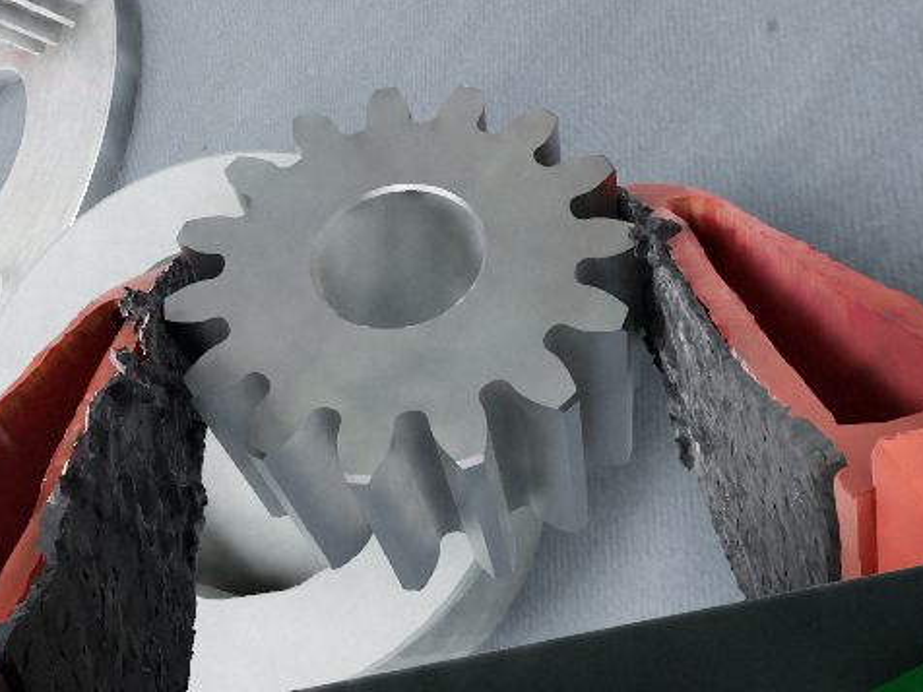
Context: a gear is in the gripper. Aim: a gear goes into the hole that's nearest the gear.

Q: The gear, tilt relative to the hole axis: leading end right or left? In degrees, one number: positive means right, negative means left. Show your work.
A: Leading end at (439, 392)
20 mm back along its center line: (408, 286)
If it were straight, that would be at (422, 355)
The difference has a component of 17.2 px left
At about 11.07 px/mm, that's 17.2 / 11.07 = 1.6 mm
Its back end leans asin(1.6 / 20) = 5° that way, so its leading end points right
Answer: +5
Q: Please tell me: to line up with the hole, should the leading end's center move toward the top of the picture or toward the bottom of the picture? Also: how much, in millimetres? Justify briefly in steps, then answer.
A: Leading end at (439, 392), hole at (240, 406)
Gap along the axis ≈ 25.0 mm
Pushed straight in, it lands at (454, 423)
Its miss has a component of 17.6 px toward the bottom of the picture
Scale that way ≈ 7.68 px/mm
Offset = 17.6 / 7.68 = 2.3 mm
Answer: Up, 2.3 mm
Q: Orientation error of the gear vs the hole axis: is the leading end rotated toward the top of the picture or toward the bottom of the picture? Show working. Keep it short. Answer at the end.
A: Leading end at (439, 392)
20 mm back along its center line: (408, 286)
If it were straight, that would be at (422, 355)
The difference has a component of 71.8 px toward the top of the picture
At about 10.86 px/mm, that's 71.8 / 10.86 = 6.6 mm
Its back end leans asin(6.6 / 20) = 19° that way, so its leading end points toward the bottom of the picture
Answer: Down
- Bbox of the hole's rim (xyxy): [61, 236, 421, 600]
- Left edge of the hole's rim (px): (61, 407)
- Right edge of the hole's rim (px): (422, 405)
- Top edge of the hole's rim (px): (253, 233)
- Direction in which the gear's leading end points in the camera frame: [0.11, 0.61, 0.78]
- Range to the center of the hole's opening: 14.0 cm
